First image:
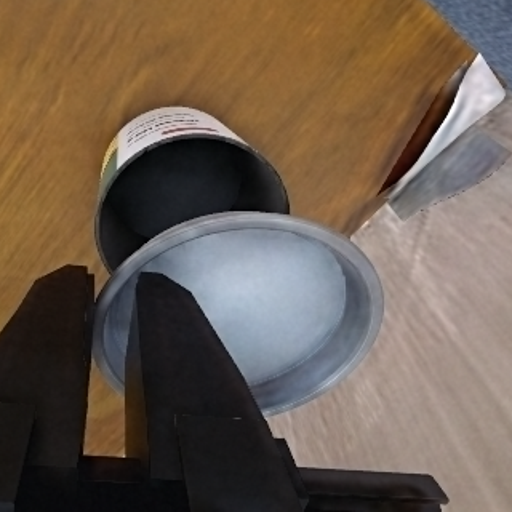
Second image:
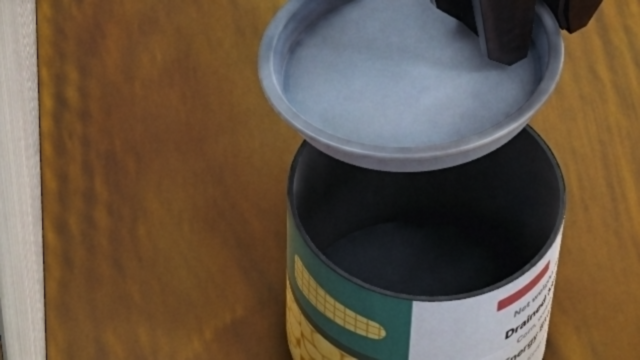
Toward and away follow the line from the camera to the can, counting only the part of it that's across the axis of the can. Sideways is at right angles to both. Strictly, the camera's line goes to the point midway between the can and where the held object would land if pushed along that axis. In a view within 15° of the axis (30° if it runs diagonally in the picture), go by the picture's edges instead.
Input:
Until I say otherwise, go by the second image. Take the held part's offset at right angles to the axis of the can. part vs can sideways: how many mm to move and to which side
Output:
5 mm, right

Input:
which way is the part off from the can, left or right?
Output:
left

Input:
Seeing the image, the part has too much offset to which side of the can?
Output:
The left

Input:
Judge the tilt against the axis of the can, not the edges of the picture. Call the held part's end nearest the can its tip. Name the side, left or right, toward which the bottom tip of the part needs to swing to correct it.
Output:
left

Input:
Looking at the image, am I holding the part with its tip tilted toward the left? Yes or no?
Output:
No

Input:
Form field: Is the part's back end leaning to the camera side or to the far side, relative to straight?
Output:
The back end leans 5.3° to the far side.

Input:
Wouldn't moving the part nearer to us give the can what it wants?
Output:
Yes
